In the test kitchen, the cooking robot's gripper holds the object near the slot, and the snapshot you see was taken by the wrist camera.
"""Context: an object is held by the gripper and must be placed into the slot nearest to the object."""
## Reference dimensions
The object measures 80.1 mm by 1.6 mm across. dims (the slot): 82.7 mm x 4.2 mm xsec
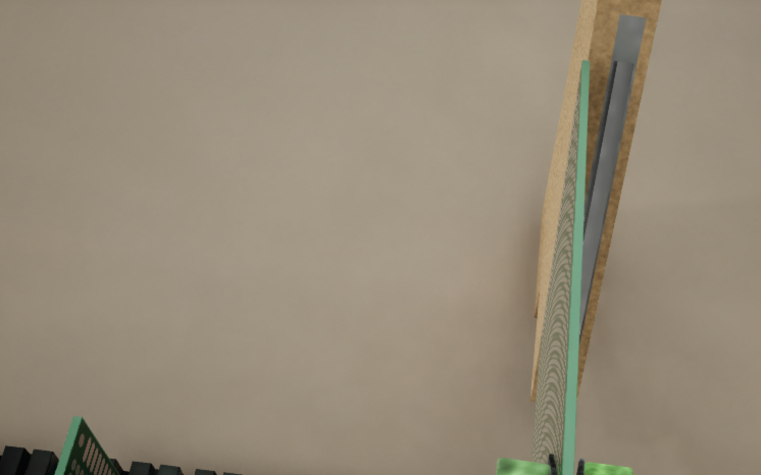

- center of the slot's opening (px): (592, 224)
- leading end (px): (562, 218)
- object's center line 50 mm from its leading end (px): (552, 380)
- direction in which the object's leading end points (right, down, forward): [0.07, -0.69, 0.72]
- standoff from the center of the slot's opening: 1.4 mm
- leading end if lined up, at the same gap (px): (592, 228)
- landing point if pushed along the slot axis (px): (562, 214)

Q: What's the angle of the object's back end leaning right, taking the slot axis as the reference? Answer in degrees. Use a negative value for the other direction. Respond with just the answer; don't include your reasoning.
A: +0.2

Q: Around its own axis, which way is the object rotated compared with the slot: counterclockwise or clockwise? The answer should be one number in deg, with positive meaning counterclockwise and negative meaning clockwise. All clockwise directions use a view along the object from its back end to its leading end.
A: +0.8

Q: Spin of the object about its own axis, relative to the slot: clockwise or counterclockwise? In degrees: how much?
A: counterclockwise, 0.8 deg

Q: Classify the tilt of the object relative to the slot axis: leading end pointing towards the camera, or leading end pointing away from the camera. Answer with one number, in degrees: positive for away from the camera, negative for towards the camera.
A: -0.8

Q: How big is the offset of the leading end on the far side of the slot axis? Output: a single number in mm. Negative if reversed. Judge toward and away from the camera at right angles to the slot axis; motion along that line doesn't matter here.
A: -2.5
